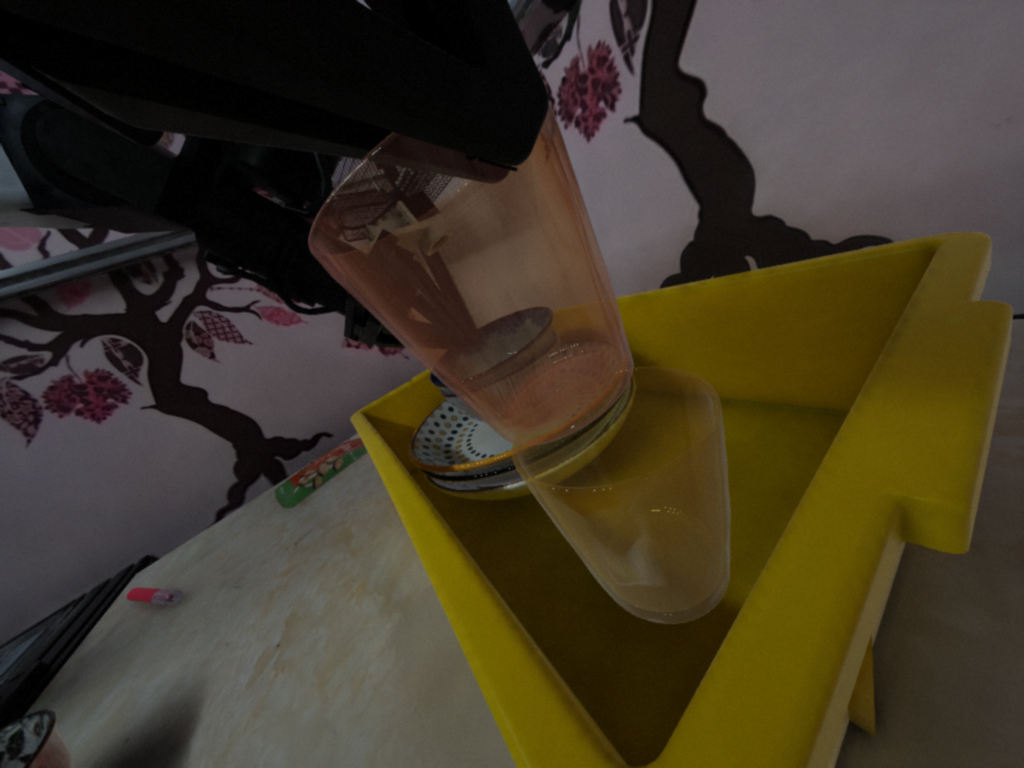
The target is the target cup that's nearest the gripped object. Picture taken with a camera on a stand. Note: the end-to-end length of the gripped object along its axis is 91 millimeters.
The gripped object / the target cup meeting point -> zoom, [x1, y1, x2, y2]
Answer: [300, 40, 890, 630]
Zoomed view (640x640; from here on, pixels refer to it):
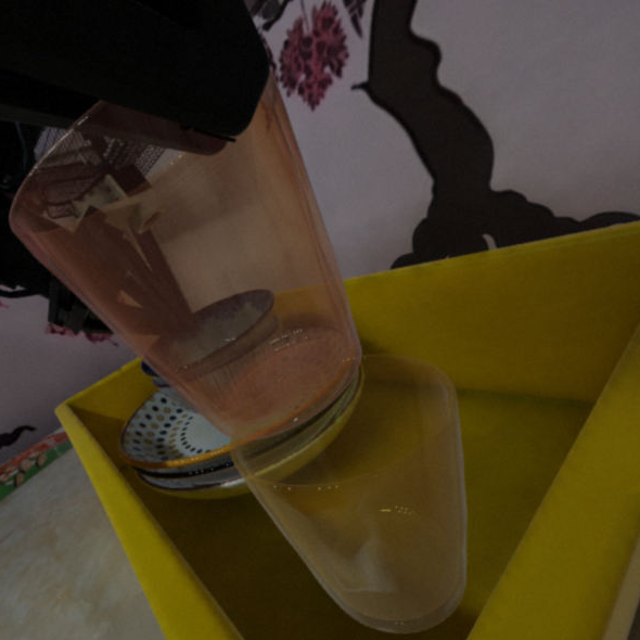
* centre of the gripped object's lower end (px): (284, 382)
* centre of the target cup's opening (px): (327, 407)
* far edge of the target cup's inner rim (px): (308, 370)
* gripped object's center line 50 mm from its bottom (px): (213, 271)
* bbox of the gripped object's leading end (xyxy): [218, 334, 363, 442]
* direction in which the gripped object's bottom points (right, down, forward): [0.54, 0.76, 0.35]
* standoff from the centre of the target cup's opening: 14.9 mm
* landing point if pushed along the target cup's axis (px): (297, 413)
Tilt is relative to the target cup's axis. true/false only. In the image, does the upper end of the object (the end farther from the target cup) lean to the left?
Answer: true
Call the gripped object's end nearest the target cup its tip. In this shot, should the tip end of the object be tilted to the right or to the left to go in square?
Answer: It should be tilted to the left.
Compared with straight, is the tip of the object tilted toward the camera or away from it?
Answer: The tip is tilted 4° away from the camera.
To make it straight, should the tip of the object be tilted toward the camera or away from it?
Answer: The tip should be tilted 4° toward the camera.
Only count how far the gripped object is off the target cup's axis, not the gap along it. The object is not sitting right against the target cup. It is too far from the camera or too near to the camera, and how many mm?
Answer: Too far from the camera, by 3.7 mm.
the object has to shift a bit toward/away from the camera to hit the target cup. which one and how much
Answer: toward, 3.7 mm
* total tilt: 9 degrees
